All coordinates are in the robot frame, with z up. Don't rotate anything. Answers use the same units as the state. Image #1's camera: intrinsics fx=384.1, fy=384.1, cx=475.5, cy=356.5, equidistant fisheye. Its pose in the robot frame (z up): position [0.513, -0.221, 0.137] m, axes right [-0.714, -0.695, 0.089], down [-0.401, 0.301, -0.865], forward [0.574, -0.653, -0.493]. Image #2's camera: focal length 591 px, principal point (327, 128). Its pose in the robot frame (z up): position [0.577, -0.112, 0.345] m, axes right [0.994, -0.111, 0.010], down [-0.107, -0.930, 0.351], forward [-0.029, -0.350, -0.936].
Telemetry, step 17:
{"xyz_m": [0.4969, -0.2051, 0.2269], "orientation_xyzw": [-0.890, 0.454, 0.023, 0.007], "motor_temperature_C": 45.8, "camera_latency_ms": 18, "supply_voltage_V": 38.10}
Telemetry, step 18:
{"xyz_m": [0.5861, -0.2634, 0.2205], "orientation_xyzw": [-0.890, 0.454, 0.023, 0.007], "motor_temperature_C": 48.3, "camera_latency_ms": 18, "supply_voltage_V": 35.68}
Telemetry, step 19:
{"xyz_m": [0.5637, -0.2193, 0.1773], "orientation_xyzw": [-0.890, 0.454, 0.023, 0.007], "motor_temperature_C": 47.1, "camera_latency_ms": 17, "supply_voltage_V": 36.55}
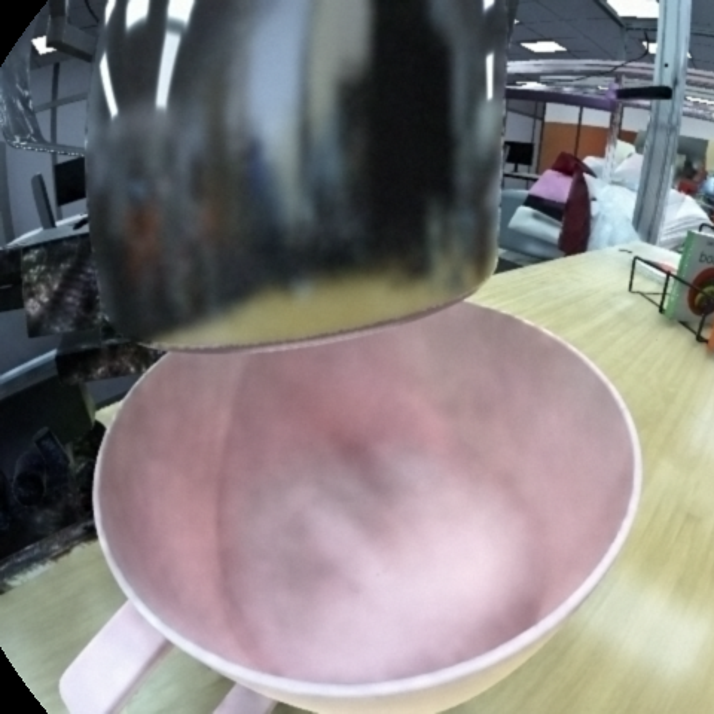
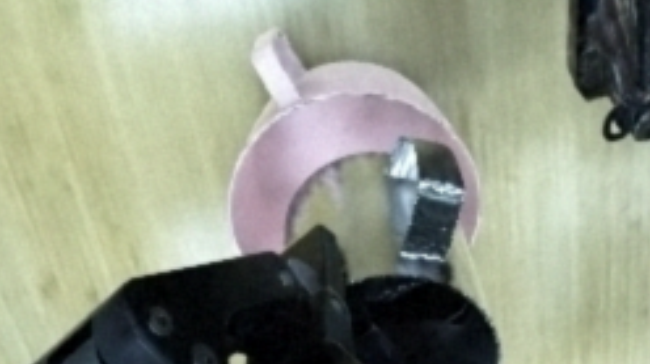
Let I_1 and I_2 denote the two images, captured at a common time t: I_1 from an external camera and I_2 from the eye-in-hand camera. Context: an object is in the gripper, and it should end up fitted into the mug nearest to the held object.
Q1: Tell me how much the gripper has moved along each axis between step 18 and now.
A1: [-0.0224, 0.0441, -0.0432]
